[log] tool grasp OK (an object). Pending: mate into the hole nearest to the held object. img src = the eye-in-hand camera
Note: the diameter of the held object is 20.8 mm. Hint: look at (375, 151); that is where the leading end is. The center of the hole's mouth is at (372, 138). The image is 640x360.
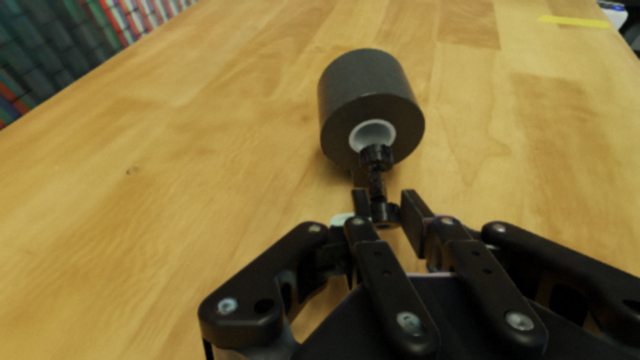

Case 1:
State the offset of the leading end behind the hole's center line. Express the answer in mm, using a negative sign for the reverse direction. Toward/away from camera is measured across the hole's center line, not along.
6.6

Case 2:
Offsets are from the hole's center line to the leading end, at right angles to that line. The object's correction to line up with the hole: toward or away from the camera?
Toward
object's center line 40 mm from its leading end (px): (381, 212)
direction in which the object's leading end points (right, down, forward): [-0.01, -0.91, 0.42]
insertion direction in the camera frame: [-0.05, -0.76, 0.64]
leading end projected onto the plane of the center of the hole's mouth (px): (373, 145)
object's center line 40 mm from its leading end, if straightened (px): (387, 203)

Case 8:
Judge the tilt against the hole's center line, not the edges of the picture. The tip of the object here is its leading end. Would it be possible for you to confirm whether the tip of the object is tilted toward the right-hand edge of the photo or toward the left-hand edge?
It is tilted toward the right-hand edge.

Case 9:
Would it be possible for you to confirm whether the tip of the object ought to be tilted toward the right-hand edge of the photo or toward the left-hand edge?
It ought to be tilted toward the left-hand edge.
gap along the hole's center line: 6.0 mm
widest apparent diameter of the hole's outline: 39 px
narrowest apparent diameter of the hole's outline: 27 px

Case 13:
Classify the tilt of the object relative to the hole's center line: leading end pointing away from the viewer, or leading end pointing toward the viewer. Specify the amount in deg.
toward, 14 degrees

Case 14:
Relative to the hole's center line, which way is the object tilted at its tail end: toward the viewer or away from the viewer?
away
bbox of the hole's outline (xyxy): [353, 123, 391, 151]
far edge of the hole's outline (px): (375, 150)
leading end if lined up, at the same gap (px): (373, 144)
